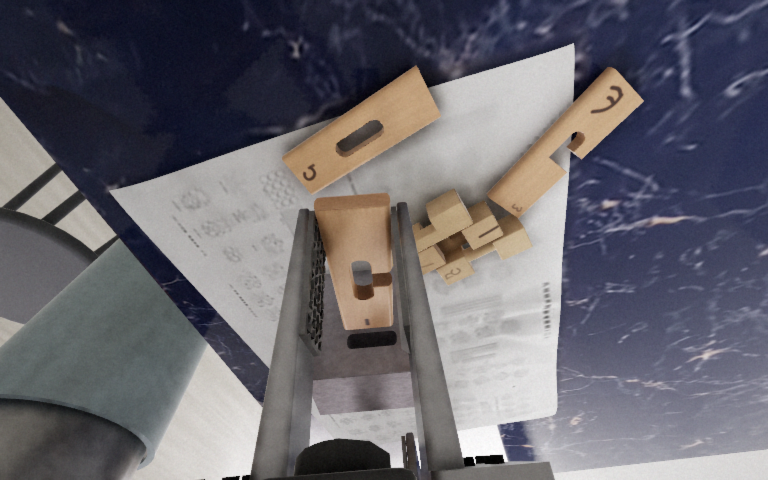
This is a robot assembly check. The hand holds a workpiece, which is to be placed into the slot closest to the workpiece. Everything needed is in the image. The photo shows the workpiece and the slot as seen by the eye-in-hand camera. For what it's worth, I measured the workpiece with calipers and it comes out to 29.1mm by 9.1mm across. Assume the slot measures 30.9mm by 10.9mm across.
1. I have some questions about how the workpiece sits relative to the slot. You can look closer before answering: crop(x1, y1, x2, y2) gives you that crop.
crop(220, 110, 520, 410)
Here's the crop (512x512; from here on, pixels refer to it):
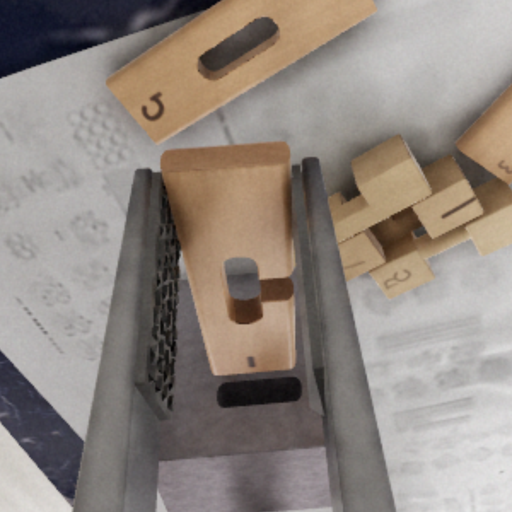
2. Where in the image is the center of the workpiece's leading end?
(253, 361)
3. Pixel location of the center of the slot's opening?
(259, 391)
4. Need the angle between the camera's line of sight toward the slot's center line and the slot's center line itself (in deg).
37
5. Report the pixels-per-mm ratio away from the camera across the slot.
2.3
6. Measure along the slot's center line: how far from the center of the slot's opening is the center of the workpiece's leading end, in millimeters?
17.2 mm
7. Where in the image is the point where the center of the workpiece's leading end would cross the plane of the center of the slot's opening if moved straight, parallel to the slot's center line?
(258, 392)
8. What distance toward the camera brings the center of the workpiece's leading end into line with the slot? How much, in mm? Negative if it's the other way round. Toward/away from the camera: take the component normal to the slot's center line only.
-0.2
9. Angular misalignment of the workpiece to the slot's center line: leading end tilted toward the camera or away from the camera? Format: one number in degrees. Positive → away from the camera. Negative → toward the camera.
10
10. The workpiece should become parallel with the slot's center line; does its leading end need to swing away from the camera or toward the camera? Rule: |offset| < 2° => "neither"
toward
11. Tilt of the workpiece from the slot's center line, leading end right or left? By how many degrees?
1° left
